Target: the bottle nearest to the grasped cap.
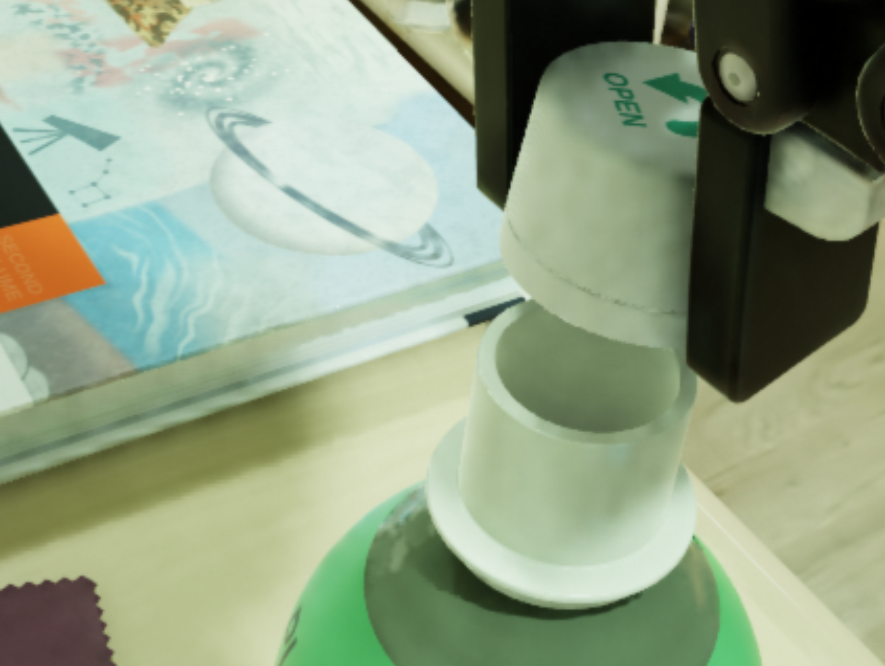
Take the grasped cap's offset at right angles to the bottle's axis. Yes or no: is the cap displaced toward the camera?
No
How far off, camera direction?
5.2 mm too far from the camera.
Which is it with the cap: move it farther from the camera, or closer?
Move it closer to the camera, 5.2 mm.
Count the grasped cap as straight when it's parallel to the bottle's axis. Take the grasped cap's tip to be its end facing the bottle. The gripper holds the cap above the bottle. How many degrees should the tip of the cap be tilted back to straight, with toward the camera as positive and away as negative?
-6°
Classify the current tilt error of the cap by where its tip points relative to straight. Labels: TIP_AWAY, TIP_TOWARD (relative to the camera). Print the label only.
TIP_TOWARD
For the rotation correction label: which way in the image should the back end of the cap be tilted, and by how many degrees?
Left, 3°
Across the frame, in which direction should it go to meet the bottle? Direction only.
left
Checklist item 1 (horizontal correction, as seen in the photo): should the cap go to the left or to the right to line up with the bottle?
Left
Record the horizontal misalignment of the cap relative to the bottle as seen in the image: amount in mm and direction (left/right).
2.6 mm right
